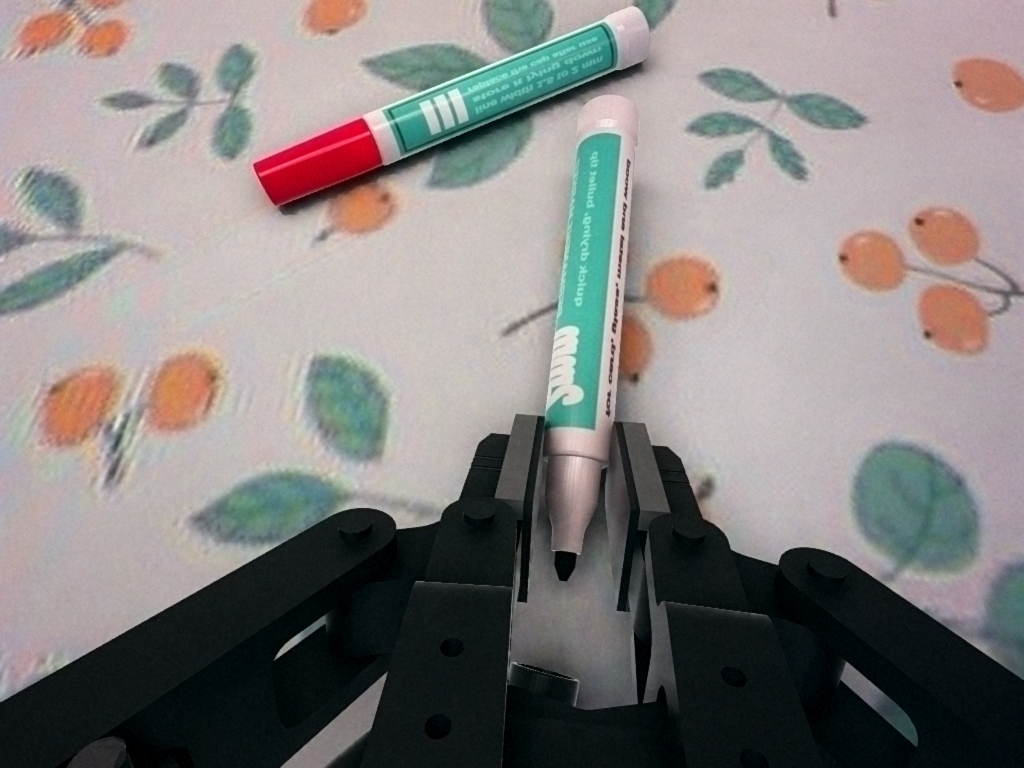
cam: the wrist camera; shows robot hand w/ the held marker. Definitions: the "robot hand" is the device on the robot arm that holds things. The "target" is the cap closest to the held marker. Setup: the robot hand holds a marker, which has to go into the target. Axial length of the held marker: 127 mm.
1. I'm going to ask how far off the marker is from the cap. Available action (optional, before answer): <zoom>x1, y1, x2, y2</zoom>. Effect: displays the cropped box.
<zoom>390, 448, 710, 768</zoom>
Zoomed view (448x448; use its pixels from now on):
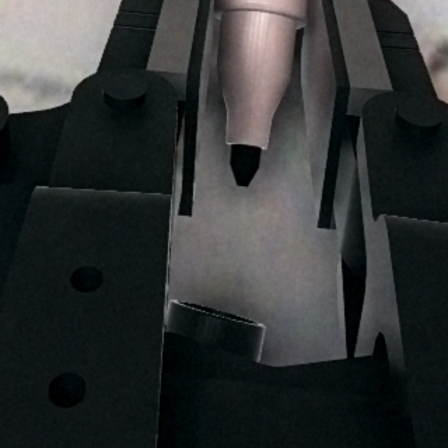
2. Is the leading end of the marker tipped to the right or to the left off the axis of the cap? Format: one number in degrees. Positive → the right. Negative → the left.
5.9
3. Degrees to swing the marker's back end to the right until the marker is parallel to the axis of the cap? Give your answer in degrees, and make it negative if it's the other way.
5.9
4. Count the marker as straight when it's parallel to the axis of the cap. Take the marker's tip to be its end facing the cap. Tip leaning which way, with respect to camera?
Away from the camera.
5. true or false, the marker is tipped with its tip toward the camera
false
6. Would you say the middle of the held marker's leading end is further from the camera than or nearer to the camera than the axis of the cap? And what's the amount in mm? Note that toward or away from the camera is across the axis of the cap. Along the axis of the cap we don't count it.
Hard to tell from this view: probably between 17 mm nearer and 2 mm nearer. A closer look or another angle would help.
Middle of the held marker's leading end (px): (242, 186)
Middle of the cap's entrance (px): (217, 312)
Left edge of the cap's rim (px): (176, 301)
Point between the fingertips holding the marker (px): (259, 31)
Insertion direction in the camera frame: [-0.24, 0.90, -0.37]
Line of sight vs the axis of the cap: 86.9 deg
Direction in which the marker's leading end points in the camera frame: [-0.13, 0.93, -0.33]
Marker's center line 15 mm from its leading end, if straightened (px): (261, 90)
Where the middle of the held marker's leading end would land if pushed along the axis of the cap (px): (216, 316)
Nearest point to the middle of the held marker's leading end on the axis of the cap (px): (241, 191)
